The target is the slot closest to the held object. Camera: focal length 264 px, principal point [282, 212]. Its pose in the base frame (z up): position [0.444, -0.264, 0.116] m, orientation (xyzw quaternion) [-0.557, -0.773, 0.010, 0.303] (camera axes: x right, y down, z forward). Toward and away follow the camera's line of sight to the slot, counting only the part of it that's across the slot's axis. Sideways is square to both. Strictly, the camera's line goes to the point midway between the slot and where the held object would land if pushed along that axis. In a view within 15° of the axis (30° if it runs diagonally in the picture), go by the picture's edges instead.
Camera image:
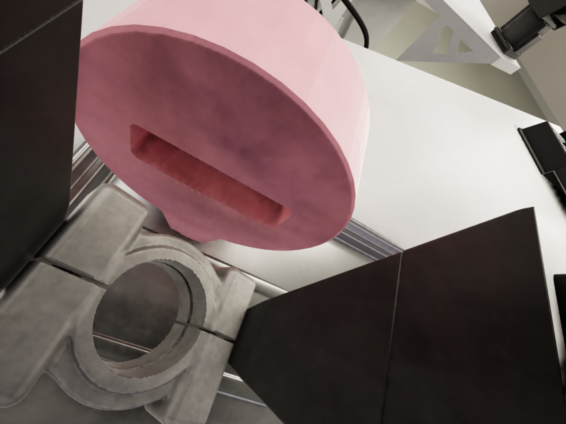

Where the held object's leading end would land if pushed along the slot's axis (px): [216, 185]
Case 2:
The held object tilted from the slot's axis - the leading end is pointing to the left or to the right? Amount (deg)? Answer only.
Right, 1°
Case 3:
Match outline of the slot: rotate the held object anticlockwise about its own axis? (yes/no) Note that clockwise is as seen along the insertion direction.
Yes
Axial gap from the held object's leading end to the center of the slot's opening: 19.5 mm
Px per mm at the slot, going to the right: 3.4
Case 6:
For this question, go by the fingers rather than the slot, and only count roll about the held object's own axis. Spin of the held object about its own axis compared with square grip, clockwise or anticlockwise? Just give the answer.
Clockwise
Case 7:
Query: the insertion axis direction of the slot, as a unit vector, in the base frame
[-0.99, 0.11, 0.00]
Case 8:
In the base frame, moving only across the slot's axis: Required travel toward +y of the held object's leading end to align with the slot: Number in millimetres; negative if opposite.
-1.1
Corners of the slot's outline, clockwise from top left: [129, 120], [295, 212], [272, 229], [131, 156]
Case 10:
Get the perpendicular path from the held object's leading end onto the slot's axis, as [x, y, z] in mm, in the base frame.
[-0.1, -1.1, -0.3]
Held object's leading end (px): [186, 239]
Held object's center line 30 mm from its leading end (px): [117, 360]
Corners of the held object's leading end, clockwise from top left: [91, 190], [109, 177], [259, 278], [232, 277]
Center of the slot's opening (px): [212, 184]
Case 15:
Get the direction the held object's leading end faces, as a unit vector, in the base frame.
[-0.99, 0.12, -0.01]
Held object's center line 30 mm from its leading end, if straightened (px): [119, 360]
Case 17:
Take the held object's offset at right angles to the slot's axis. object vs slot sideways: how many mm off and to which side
1.1 mm, right
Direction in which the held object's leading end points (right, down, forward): [0.29, -0.80, 0.52]
